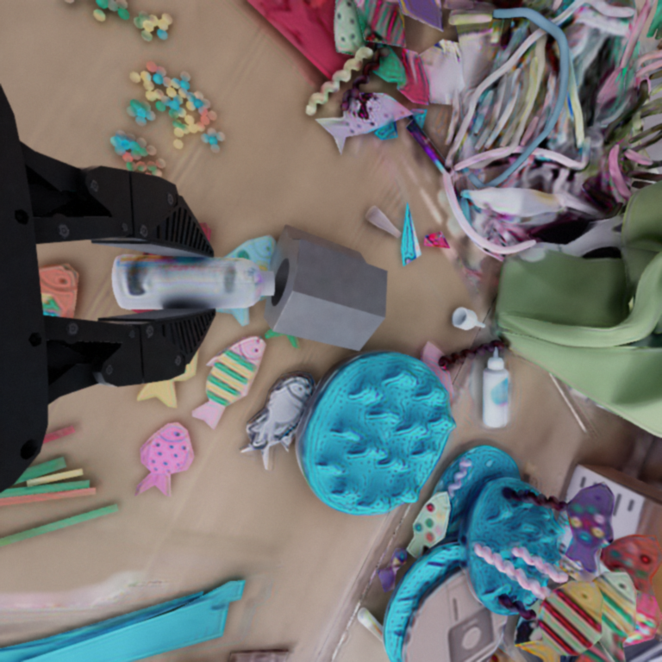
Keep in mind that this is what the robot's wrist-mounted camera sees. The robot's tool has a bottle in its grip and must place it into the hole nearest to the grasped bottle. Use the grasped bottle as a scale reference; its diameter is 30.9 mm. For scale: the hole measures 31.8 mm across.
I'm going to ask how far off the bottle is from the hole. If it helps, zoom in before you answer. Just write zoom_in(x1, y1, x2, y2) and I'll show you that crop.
zoom_in(90, 80, 380, 370)
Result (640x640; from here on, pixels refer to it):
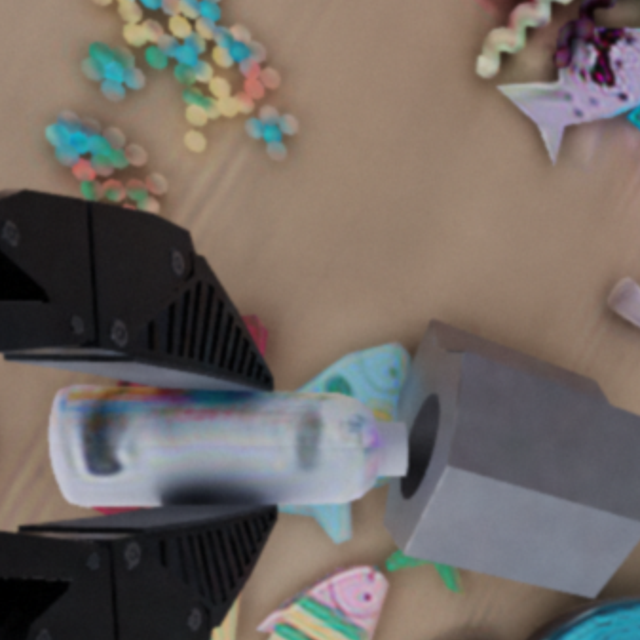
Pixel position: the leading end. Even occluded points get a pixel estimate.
(404, 449)
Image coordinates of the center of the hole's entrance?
(419, 446)
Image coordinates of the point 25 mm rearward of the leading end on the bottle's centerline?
(315, 448)
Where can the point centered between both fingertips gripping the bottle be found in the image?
(227, 448)
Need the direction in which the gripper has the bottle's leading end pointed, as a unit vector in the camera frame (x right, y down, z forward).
[0.95, -0.04, 0.30]
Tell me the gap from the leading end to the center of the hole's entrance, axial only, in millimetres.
3 mm
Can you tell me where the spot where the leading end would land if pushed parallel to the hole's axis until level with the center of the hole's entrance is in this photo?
(415, 452)
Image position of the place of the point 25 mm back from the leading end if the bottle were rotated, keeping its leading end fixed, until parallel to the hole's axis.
(318, 424)
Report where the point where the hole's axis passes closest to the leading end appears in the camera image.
(408, 443)
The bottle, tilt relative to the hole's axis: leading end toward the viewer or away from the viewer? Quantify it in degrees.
Toward, 5°
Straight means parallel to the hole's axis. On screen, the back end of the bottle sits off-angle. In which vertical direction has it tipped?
Down
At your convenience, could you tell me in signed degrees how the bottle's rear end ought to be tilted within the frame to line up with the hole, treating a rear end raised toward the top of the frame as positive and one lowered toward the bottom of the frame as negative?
+16°
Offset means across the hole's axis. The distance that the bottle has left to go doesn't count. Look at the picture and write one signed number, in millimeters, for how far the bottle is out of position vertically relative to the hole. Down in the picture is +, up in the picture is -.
+2 mm
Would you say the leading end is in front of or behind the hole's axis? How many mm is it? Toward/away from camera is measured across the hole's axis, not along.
Can't tell exactly from this view: somewhere between 3 mm in front and 7 mm behind. A closer look or another angle would help.
